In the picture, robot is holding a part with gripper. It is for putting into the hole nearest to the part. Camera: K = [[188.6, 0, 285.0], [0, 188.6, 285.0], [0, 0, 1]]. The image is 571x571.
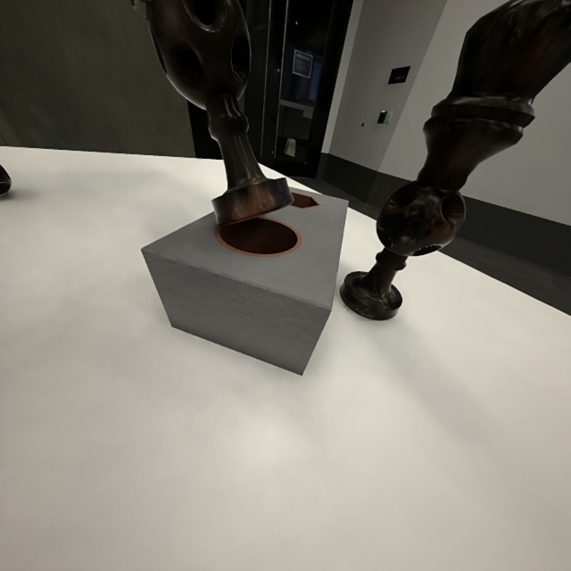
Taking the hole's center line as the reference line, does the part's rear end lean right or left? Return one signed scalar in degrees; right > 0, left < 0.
-22

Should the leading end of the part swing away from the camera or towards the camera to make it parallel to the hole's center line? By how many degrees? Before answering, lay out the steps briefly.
If it were straight, the part would be seen about 69° from end-on
It's seen about 87° from end-on
Its rear end leans 87 - 69 = 18° away from the camera, so its leading end points towards the camera
Answer: away, 18°

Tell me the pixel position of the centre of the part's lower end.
(256, 214)

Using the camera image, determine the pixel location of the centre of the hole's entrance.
(259, 233)

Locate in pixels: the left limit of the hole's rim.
(220, 229)

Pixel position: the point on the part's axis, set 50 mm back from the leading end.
(196, 28)

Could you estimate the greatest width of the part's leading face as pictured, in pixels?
80 px

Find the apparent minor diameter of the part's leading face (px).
4 px

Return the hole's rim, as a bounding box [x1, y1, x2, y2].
[219, 218, 297, 254]

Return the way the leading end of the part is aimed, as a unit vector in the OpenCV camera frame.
[0.27, 0.87, 0.42]

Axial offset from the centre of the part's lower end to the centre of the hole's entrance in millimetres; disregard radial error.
6.9 mm

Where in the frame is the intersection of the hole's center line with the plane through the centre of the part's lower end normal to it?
(260, 216)

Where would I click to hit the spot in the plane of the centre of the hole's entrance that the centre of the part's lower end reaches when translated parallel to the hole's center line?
(256, 231)
